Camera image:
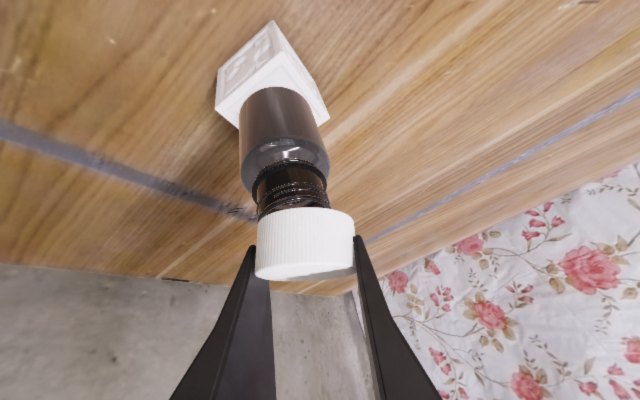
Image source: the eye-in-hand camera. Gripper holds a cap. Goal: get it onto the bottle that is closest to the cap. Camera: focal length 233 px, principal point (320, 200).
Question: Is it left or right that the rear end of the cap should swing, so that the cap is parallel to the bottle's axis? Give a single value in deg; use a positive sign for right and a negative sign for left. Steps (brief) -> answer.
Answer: Leading end at (306, 226)
10 mm back along its center line: (306, 251)
If it were straight, that would be at (311, 249)
The difference has a component of 4.8 px left
At about 2.68 px/mm, that's 4.8 / 2.68 = 1.8 mm
Its rear end leans asin(1.8 / 10) = 10° that way, so its leading end points right
Answer: 10
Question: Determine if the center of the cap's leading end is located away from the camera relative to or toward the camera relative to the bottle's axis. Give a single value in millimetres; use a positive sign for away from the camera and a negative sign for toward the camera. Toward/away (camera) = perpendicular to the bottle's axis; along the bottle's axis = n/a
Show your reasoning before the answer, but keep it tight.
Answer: Leading end at (306, 226), bottle at (296, 221)
Gap along the axis ≈ 8.5 mm
Pushed straight on, it lands at (302, 209)
Its miss has a component of 11.0 px toward the camera
Scale that way ≈ 1.28 px/mm
Offset = 11.0 / 1.28 = 8.6 mm
Answer: -8.6
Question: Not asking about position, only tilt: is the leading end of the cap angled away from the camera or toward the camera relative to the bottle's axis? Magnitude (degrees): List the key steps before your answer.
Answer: If it were straight, the cap would be seen about 59° from end-on
It's seen about 70° from end-on
Its rear end leans 70 - 59 = 11° away from the camera, so its leading end points toward the camera
Answer: toward, 11 degrees
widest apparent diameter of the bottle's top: 75 px
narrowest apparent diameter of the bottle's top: 40 px
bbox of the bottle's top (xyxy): [257, 198, 332, 240]
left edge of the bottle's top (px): (258, 229)
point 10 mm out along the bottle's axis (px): (300, 241)
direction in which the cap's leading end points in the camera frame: [-0.05, -0.90, 0.44]
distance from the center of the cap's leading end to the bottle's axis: 9.3 mm
